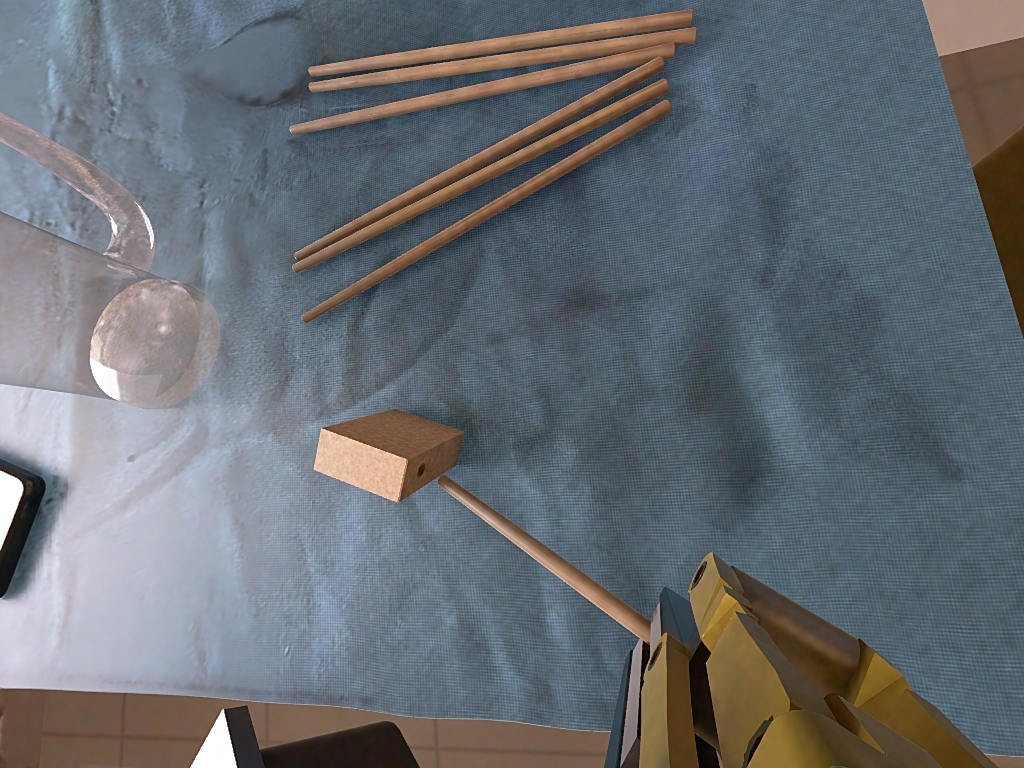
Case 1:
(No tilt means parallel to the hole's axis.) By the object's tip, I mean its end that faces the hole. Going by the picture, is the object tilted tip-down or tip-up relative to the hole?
tip-up
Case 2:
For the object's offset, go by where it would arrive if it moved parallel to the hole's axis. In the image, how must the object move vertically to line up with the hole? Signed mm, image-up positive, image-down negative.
+0.6 mm
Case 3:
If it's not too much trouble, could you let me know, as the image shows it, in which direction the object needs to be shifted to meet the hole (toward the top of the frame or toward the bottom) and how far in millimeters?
Toward the top of the frame, 0.6 mm
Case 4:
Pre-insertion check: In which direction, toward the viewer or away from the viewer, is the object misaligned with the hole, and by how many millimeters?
Away from the viewer, 8.6 mm
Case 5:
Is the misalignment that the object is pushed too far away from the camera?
Yes
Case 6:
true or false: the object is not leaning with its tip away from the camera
false
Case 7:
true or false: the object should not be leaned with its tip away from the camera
true
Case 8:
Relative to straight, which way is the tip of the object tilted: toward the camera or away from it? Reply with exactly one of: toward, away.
away
